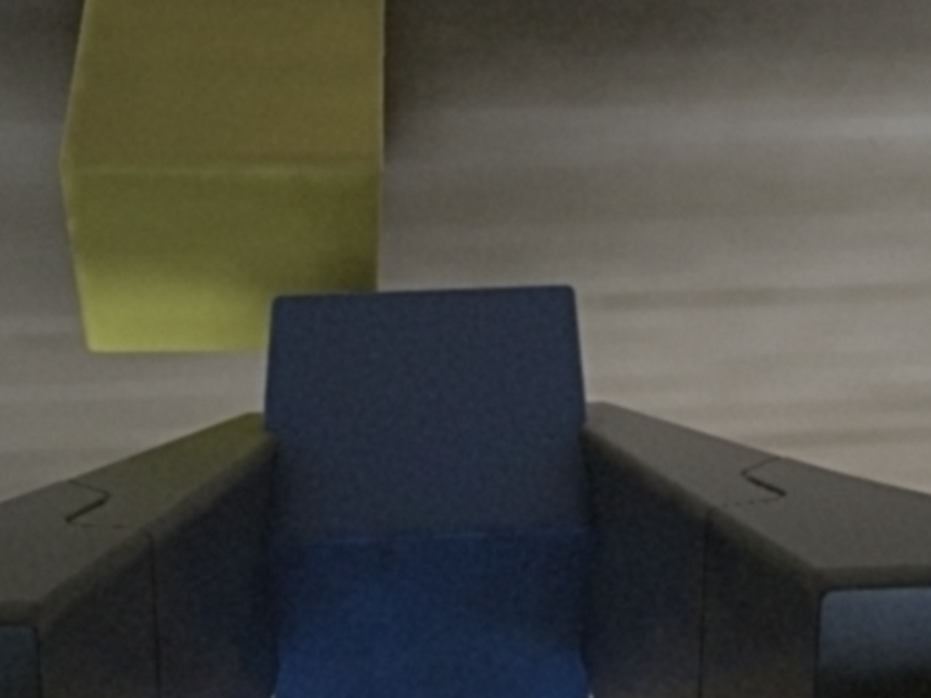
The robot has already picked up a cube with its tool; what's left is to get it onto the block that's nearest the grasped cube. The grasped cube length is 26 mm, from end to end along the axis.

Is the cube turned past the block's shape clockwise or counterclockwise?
counterclockwise
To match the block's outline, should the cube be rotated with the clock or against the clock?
with
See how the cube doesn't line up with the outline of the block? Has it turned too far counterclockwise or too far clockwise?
counterclockwise
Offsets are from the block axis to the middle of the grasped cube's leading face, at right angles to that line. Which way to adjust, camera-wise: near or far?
Near.
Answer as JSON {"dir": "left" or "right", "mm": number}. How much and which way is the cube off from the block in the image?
{"dir": "right", "mm": 18}
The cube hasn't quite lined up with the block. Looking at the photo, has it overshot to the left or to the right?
It has overshot to the right.
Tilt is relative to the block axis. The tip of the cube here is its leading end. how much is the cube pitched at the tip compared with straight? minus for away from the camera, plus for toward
-8°
